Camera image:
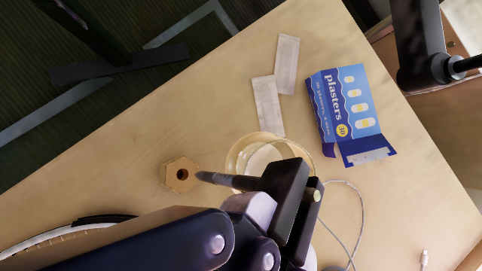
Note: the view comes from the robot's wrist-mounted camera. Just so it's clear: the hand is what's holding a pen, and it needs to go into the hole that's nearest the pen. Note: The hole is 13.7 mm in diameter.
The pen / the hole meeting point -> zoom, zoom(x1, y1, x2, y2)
zoom(150, 120, 250, 220)
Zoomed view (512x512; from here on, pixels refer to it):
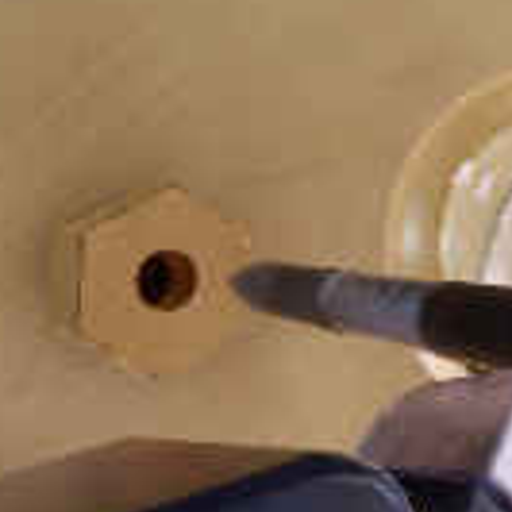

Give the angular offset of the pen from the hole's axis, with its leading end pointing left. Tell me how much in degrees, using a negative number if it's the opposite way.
+2

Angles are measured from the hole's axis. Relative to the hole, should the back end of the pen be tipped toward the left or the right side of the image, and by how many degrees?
Toward the left side, 2 degrees

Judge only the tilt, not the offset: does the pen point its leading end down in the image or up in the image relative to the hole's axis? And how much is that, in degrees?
2° up
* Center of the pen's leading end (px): x=230, y=281
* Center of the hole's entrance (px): x=167, y=280
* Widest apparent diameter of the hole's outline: 64 px
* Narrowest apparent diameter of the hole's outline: 60 px
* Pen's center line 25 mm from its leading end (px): x=279, y=289
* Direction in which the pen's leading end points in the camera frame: [-0.54, 0.11, 0.83]

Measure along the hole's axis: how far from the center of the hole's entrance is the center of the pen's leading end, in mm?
Unclear when looking along the axis: probably 24 to 48 mm. A look from the side would settle it.
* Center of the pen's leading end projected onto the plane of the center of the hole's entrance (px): x=186, y=278
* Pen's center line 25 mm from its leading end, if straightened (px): x=275, y=283
